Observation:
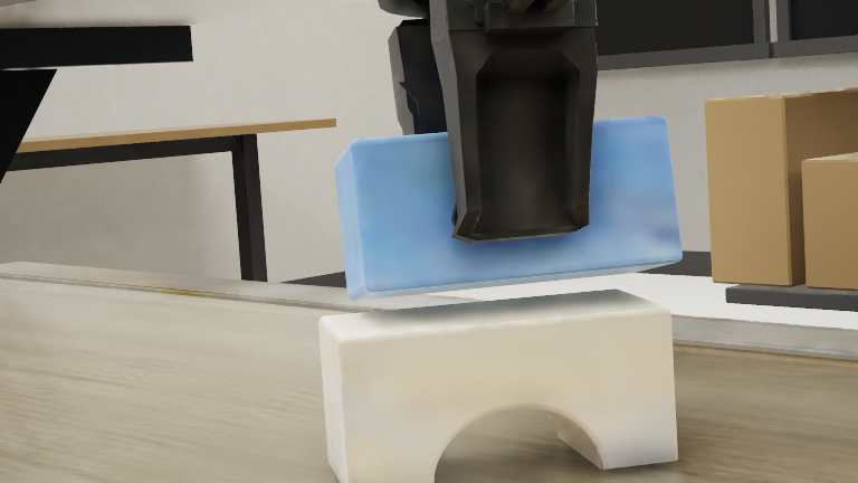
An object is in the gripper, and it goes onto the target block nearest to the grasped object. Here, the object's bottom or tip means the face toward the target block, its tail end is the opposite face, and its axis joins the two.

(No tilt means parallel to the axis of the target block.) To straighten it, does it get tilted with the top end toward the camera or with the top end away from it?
Top toward

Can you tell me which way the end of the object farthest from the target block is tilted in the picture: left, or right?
Left

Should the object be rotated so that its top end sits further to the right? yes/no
yes

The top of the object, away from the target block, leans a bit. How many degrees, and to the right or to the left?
3.0° to the left

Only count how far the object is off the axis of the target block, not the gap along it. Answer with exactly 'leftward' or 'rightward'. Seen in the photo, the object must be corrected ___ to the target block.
leftward

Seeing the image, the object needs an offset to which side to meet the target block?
The left

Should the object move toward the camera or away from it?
toward
